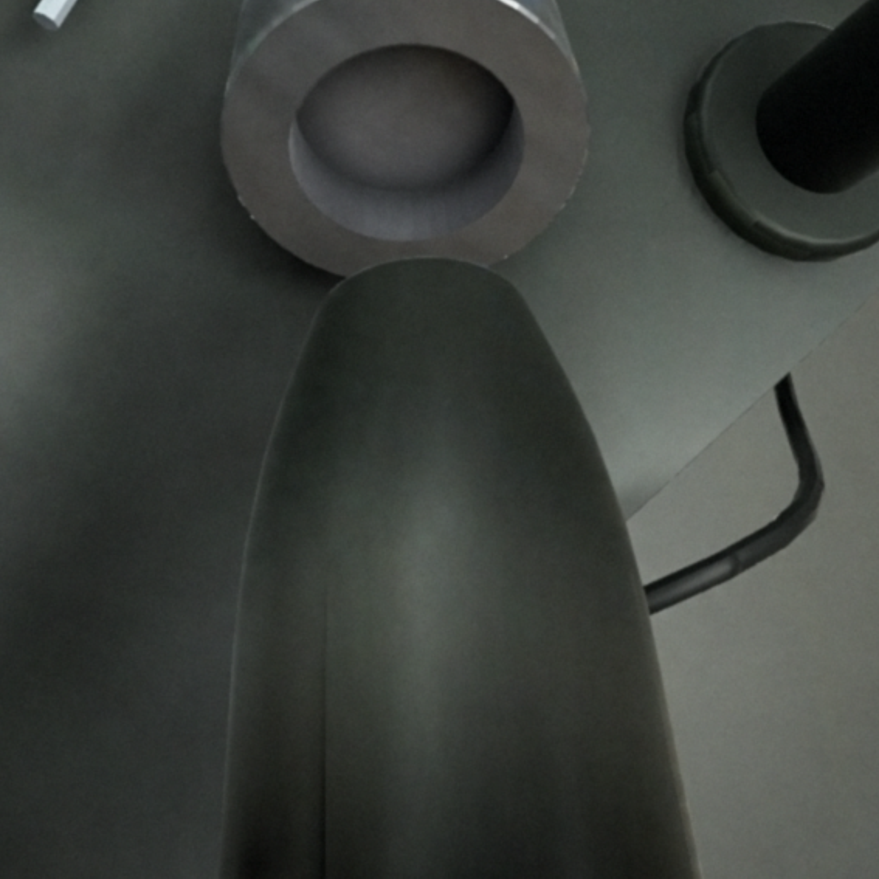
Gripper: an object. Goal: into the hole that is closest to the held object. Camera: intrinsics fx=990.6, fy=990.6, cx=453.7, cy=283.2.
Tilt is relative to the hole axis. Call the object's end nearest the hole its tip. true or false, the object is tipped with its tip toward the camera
true
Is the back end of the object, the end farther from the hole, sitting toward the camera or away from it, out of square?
Away from it
